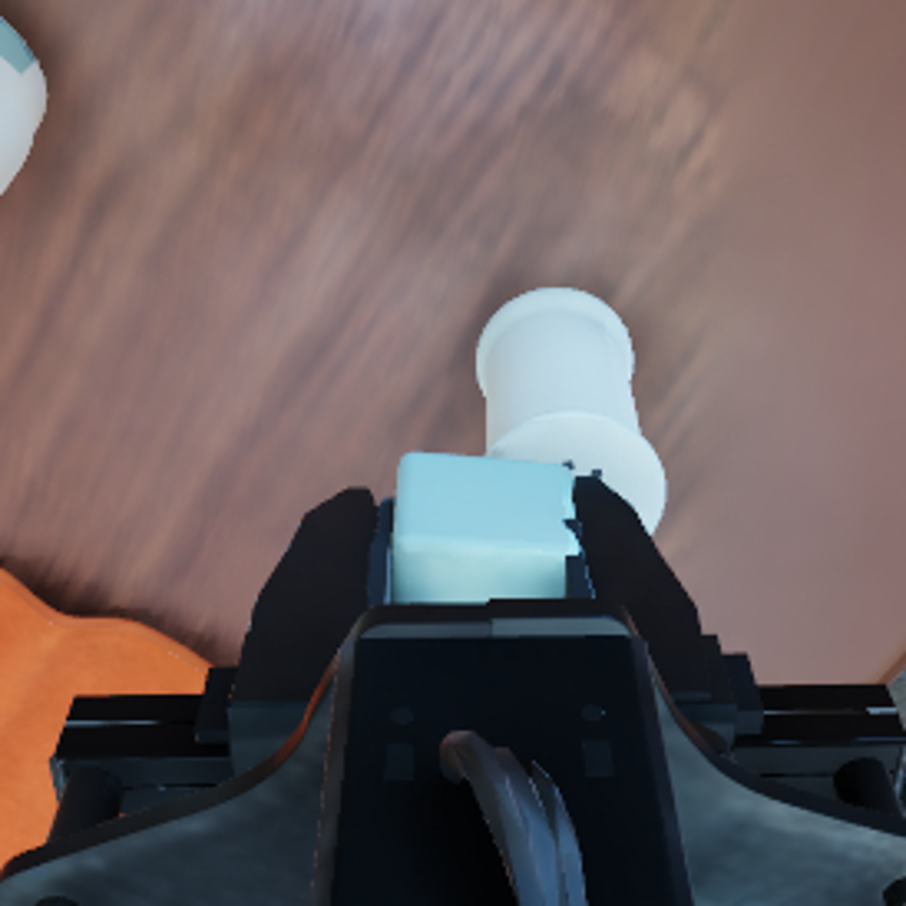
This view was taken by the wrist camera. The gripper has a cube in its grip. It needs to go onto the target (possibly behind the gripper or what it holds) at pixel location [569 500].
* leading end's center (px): (478, 525)
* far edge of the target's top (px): (572, 580)
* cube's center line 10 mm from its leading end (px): (479, 563)
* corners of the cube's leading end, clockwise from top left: (400, 445), (572, 459), (551, 599), (388, 588)
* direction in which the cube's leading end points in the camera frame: [-0.06, -0.49, 0.87]
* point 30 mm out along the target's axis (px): (583, 619)
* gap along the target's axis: 6.7 mm
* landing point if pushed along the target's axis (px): (478, 501)
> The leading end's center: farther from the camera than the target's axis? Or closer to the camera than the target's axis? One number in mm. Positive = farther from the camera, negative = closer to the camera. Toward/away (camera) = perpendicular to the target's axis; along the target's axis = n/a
-0.7
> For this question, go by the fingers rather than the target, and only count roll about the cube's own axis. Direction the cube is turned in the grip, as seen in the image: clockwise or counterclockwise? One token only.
clockwise
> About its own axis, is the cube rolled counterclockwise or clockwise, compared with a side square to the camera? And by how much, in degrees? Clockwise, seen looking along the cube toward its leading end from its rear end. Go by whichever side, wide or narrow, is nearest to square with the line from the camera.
7° clockwise
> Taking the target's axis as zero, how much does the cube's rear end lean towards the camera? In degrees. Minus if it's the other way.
1
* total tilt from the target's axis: 1°
